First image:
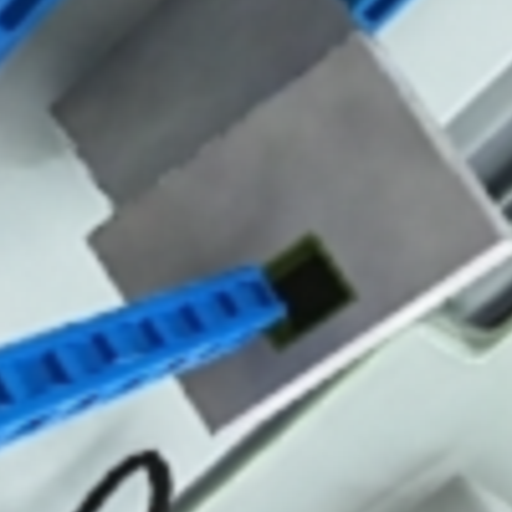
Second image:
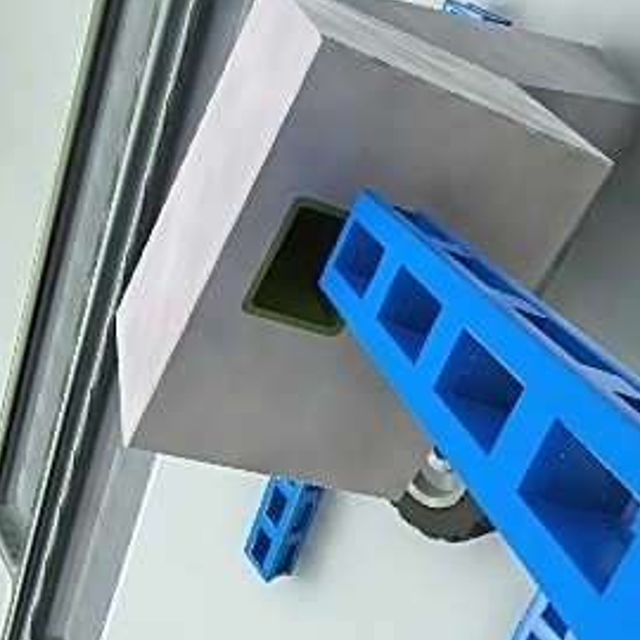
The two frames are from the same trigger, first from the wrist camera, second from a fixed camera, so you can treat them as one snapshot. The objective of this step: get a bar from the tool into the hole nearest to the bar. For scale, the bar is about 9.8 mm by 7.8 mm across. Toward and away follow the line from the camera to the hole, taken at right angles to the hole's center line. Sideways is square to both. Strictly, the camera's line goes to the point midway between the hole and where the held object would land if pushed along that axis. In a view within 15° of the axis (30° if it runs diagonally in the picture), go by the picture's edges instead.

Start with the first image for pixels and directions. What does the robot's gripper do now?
Swing the bar's back end 7 degrees to the right and 7 degrees toward the top of the picture, pivoting on its leading end. Move the bar 6 mm to the right and 2 mm toward the top of the picture. Then push it straight in.
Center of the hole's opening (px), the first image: [295, 292]
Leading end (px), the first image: [244, 306]
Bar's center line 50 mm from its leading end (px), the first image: [72, 370]
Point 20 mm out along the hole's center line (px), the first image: [258, 293]
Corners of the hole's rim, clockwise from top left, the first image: [240, 287], [310, 238], [350, 297], [279, 346]
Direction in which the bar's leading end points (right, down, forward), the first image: [0.50, -0.19, 0.84]
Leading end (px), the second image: [374, 249]
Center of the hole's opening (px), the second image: [318, 270]
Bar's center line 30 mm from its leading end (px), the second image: [532, 410]
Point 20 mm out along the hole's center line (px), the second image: [375, 398]
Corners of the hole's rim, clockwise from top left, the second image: [300, 204], [387, 234], [335, 329], [249, 305]
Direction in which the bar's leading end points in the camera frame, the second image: [-0.28, -0.32, 0.90]
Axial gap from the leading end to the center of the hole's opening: 5 mm
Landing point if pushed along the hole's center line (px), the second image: [361, 225]
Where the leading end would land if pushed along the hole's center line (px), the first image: [253, 306]
